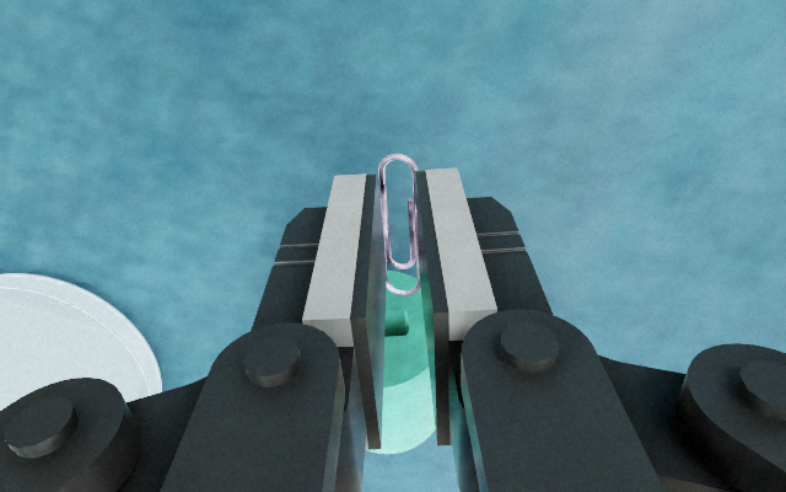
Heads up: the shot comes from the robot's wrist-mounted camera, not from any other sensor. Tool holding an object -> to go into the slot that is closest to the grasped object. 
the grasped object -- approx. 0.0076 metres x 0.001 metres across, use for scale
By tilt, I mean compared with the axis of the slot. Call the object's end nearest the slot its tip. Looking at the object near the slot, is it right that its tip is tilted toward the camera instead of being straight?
Yes

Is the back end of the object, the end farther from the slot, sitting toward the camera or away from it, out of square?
Away from it

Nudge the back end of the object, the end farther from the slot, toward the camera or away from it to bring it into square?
Toward the camera

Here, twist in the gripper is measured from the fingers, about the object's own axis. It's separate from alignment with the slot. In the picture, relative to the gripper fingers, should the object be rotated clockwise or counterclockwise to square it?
It should be rotated counterclockwise.

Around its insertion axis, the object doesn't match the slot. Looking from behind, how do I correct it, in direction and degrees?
Counter-clockwise by 13°

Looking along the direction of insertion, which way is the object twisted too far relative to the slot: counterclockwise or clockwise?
clockwise

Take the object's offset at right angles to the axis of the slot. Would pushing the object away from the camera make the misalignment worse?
Yes

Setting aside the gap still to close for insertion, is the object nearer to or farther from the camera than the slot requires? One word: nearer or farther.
farther

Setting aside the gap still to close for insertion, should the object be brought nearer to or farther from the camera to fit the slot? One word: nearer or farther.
nearer

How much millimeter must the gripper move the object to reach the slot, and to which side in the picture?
5.6 mm to the left

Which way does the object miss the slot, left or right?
right

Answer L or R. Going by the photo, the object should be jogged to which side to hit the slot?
L
